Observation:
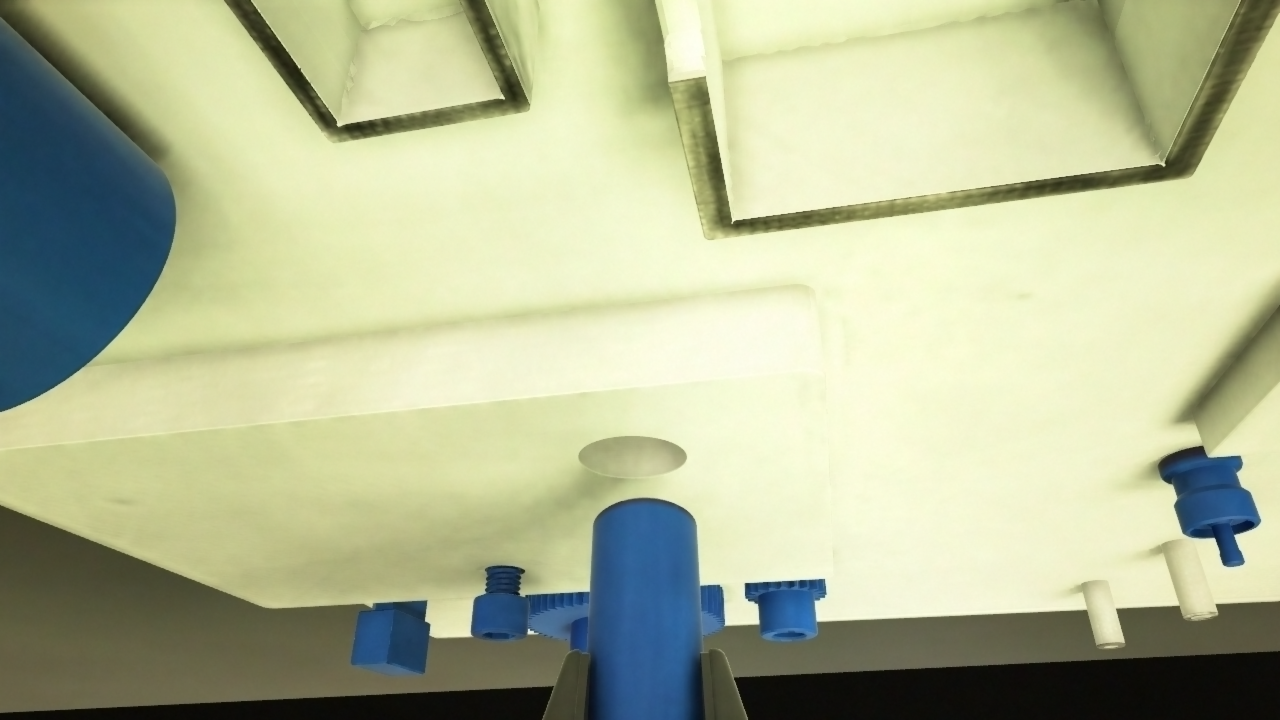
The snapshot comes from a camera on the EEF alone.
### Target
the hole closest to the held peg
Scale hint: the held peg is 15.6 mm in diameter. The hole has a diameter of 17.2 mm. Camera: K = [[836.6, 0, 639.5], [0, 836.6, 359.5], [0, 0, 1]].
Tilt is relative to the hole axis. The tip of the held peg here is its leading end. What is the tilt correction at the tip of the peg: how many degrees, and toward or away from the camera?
16° toward the camera
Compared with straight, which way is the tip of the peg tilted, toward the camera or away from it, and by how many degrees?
Away from the camera, 16°
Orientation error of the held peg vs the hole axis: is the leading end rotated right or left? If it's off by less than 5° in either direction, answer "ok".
ok
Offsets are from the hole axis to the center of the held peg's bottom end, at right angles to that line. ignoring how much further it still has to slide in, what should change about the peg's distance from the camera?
make it farther
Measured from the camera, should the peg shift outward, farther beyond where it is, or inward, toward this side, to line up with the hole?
Outward
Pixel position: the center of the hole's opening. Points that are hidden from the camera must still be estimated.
[632, 459]
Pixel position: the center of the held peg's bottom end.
[644, 526]
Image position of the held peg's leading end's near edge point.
[645, 495]
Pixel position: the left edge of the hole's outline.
[578, 459]
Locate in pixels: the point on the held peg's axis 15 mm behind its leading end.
[645, 618]
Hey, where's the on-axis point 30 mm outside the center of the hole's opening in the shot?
[631, 653]
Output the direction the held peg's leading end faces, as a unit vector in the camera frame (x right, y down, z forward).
[0.00, -0.71, 0.71]
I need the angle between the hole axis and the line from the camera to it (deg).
67
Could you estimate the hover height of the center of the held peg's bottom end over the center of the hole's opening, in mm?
12
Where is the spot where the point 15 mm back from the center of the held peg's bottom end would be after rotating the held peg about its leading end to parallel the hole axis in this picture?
[645, 628]
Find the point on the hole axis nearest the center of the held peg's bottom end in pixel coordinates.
[632, 532]
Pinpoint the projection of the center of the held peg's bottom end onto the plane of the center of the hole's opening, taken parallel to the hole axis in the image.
[644, 451]
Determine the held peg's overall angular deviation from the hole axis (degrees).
16
